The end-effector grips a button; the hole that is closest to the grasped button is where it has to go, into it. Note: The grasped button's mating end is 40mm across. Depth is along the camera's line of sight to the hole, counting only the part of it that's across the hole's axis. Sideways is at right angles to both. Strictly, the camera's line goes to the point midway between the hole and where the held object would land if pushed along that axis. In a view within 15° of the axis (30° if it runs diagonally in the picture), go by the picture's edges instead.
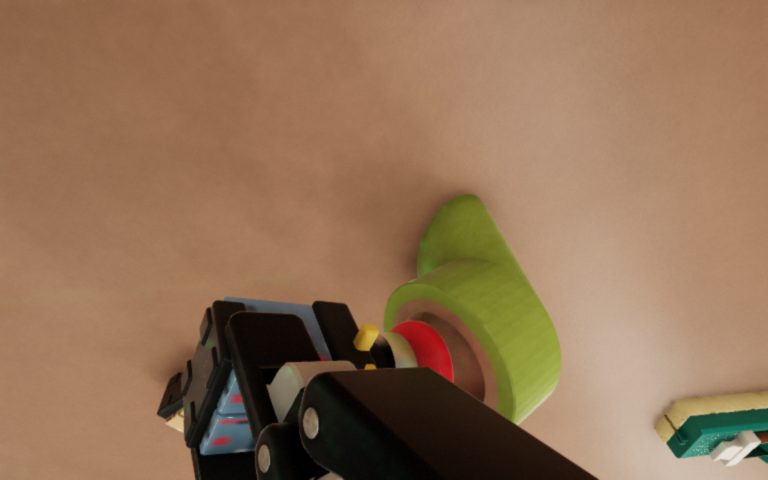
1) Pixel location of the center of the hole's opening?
[439, 364]
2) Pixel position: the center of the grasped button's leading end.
[421, 374]
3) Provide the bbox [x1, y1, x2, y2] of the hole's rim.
[401, 312, 485, 416]
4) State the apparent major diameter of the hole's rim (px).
117
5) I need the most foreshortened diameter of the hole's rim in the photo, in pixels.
65
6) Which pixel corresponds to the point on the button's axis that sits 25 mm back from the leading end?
[366, 374]
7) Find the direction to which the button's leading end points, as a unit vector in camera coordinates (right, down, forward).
[0.82, 0.17, 0.55]
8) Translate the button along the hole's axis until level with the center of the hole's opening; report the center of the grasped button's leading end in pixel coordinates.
[438, 363]
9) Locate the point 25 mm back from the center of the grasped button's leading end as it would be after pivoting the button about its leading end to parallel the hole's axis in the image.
[371, 408]
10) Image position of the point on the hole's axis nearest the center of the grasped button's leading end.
[422, 375]
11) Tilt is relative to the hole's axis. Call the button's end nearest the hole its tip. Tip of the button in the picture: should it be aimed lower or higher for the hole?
higher
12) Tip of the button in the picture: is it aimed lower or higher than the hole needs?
lower
